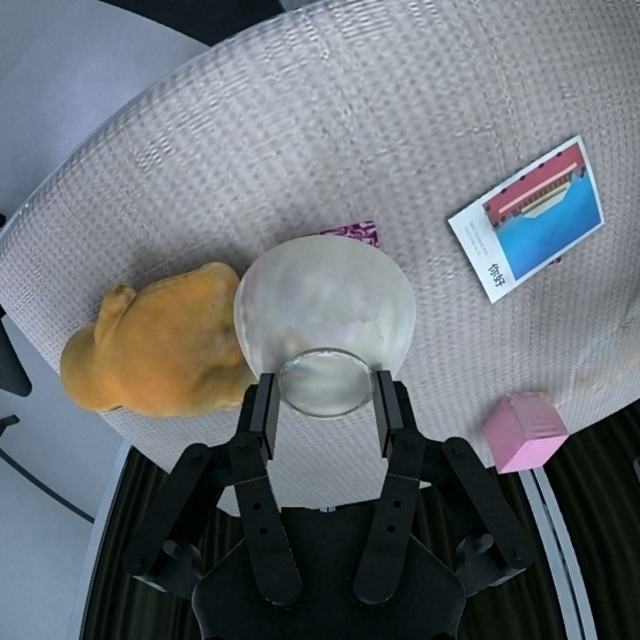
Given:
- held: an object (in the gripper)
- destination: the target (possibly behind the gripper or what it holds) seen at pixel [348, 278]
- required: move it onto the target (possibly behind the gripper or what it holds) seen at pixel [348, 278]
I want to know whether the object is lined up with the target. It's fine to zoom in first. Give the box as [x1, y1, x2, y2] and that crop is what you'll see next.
[210, 90, 540, 420]
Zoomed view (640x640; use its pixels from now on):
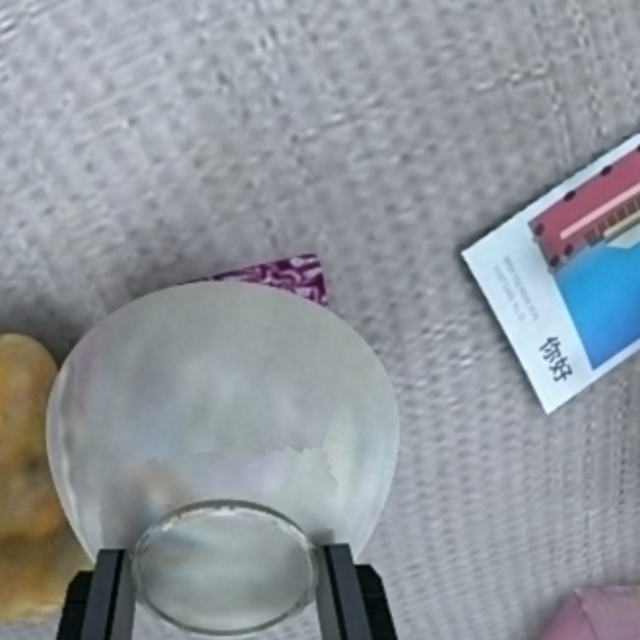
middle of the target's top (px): x=267, y=365
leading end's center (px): x=222, y=447
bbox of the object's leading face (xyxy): [46, 280, 398, 571]
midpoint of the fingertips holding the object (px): x=225, y=584
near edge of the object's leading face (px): x=205, y=276
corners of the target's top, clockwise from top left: x=168, y=285, x=319, y=251, x=352, y=436, x=224, y=462
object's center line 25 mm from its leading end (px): x=223, y=495
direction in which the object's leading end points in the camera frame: [0.00, -0.56, 0.83]
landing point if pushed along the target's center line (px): x=221, y=358
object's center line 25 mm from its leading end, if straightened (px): x=223, y=496

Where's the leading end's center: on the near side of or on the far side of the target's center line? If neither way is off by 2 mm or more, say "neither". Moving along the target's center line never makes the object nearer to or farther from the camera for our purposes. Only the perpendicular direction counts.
near side

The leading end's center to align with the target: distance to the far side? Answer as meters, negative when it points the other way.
0.0052

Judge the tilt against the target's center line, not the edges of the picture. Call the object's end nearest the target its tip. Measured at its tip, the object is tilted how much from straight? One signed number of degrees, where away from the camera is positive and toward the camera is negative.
+1.5°

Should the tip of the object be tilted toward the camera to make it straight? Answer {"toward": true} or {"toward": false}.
{"toward": true}

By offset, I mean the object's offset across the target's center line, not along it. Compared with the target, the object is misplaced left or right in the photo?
Left

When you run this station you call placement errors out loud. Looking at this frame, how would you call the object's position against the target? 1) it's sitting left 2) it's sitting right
1
